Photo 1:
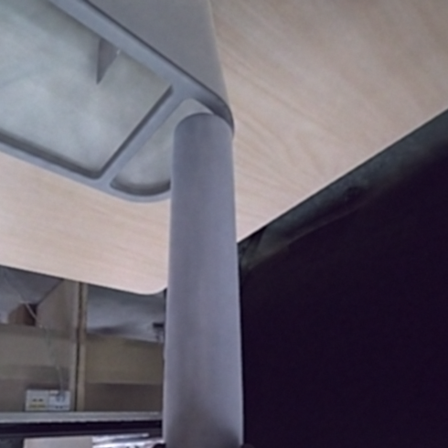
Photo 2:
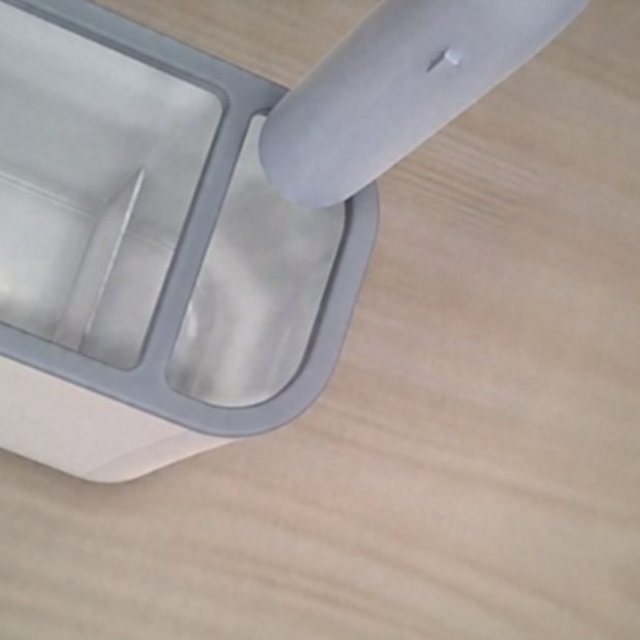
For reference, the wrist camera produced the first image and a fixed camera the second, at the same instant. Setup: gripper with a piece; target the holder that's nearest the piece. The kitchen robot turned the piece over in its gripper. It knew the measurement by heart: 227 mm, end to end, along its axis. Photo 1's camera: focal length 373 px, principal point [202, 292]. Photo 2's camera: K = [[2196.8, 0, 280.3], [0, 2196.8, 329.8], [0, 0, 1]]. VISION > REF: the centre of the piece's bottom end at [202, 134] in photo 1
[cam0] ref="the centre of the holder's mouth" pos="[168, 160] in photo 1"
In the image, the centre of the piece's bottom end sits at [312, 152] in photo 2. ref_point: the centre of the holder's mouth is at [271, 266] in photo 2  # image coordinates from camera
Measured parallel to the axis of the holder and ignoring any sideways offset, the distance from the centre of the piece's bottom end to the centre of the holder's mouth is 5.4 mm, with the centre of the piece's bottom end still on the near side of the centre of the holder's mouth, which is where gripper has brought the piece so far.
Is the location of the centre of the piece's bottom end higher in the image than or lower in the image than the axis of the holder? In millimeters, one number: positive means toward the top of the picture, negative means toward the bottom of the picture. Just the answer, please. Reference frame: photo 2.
24.1
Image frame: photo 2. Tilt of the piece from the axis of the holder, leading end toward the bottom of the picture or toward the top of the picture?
up
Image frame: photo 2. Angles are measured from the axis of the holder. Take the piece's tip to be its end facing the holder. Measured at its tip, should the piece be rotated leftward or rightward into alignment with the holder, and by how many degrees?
Leftward, 5°
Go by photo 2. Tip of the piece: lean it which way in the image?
Left
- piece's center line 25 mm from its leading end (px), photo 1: [202, 183]
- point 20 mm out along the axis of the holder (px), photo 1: [170, 195]
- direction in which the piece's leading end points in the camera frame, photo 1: [0.00, -0.92, 0.38]
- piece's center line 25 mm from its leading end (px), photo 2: [345, 123]
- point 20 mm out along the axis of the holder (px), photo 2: [303, 245]
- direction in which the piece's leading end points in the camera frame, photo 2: [-0.25, 0.15, 0.96]
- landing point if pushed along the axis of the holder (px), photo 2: [303, 158]
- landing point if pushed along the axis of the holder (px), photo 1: [201, 125]
